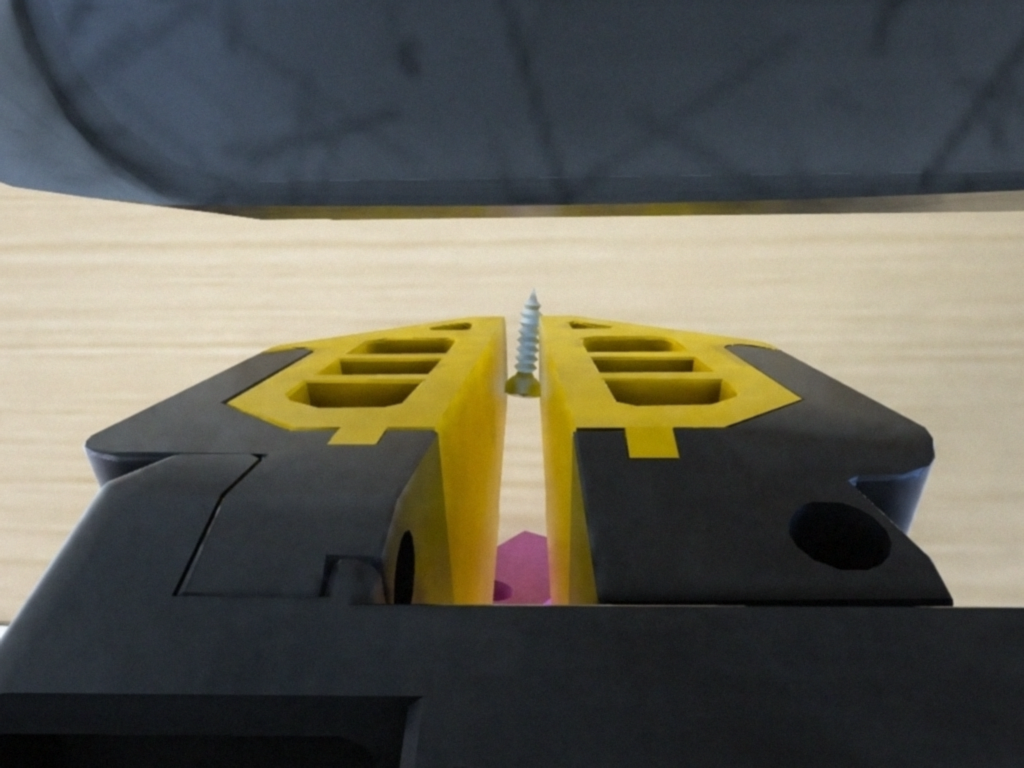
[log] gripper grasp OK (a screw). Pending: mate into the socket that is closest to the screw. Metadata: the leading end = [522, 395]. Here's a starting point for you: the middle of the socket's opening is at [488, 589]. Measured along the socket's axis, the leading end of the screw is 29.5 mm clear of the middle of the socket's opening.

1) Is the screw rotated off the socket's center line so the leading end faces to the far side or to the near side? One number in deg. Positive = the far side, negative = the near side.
0
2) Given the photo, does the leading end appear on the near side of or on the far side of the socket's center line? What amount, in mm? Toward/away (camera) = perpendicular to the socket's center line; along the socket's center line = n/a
far side, 4.9 mm
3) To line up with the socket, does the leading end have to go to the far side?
no
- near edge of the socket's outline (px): [486, 600]
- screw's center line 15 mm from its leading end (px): [533, 297]
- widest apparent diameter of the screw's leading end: 47 px
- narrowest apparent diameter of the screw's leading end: 9 px
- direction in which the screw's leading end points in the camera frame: [-0.11, 0.98, 0.17]
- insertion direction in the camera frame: [-0.12, 0.98, 0.17]
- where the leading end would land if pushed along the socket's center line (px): [499, 577]
